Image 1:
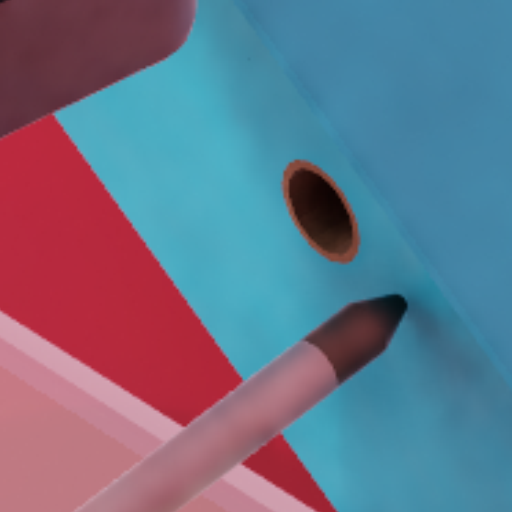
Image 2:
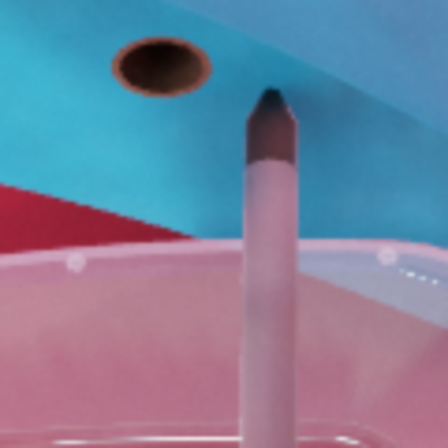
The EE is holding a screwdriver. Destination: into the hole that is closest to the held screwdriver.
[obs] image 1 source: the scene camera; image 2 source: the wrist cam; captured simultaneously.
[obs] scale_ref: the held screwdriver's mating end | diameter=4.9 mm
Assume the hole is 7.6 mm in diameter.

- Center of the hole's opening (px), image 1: [320, 211]
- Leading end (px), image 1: [402, 299]
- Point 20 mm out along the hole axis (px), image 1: [129, 328]
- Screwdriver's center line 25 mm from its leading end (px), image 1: [168, 479]
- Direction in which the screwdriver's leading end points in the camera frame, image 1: [0.72, -0.55, 0.43]
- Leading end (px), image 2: [271, 90]
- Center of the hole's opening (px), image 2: [161, 68]
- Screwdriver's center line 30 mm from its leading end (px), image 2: [268, 385]
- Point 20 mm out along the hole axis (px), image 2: [146, 244]
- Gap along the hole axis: 0.6 mm
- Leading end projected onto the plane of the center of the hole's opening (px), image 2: [271, 85]
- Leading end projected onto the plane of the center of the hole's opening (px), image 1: [408, 296]

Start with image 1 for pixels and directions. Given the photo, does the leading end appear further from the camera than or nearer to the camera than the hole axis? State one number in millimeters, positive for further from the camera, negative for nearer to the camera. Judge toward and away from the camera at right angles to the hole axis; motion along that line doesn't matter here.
-4.7

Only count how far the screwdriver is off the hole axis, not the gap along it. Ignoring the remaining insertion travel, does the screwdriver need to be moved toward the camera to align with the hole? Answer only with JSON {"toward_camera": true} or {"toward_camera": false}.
{"toward_camera": false}

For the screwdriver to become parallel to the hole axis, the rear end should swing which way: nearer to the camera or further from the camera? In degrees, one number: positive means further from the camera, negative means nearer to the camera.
-5.0

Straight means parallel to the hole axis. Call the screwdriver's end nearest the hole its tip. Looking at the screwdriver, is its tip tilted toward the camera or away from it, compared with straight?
toward

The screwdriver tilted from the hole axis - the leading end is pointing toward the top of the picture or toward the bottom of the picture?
Up

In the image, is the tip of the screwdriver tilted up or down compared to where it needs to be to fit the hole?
up
